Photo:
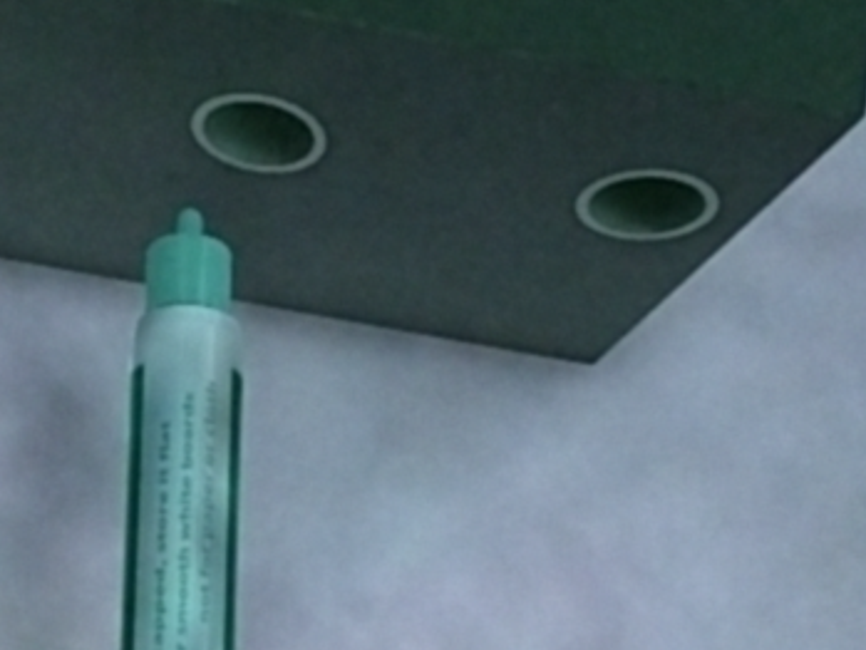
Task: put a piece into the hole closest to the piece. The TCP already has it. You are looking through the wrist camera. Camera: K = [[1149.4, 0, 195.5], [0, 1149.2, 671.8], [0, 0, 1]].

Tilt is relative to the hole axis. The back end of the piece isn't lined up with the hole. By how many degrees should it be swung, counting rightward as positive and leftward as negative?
-8°

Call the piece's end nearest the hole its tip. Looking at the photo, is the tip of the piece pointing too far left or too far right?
It's pointing too far left.

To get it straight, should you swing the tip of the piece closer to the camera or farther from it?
closer

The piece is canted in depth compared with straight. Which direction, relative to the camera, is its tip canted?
Away from the camera

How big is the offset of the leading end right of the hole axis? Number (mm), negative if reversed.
-8

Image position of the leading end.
(190, 210)

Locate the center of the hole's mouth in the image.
(258, 135)

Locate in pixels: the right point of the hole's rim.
(314, 146)

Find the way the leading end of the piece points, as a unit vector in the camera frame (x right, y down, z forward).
[0.03, -0.99, 0.16]

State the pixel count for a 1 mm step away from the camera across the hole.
3.7

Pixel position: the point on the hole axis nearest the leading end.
(243, 219)

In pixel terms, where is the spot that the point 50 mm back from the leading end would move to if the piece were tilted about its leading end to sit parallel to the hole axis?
(131, 537)

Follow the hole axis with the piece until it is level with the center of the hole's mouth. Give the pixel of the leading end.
(205, 126)

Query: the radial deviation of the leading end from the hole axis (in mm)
8 mm
